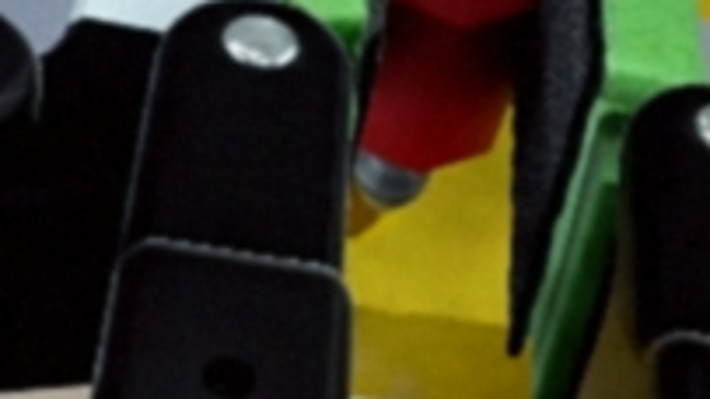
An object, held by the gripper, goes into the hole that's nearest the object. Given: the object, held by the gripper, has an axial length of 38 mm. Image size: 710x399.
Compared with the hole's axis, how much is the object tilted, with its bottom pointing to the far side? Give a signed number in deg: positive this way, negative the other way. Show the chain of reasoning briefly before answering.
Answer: If it were straight, the object would be seen about 28° from end-on
It's seen about 33° from end-on
Its tail end leans 33 - 28 = 5° to the far side, so its bottom points to the near side
So: -5
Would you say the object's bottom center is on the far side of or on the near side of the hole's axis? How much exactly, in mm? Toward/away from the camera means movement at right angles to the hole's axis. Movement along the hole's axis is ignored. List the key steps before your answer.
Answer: Bottom at [384, 195], hole at [342, 185]
Gap along the axis ≈ 8.2 mm
Pushed straight in, it lands at [371, 236]
Its miss has a component of 39.9 px to the near side
Scale that way ≈ 9.66 px/mm
Offset = 39.9 / 9.66 = 4.1 mm
So: Near side, 4.1 mm
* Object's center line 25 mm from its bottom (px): [430, 34]
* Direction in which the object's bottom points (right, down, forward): [-0.17, 0.71, 0.69]
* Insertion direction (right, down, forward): [-0.16, 0.65, 0.74]
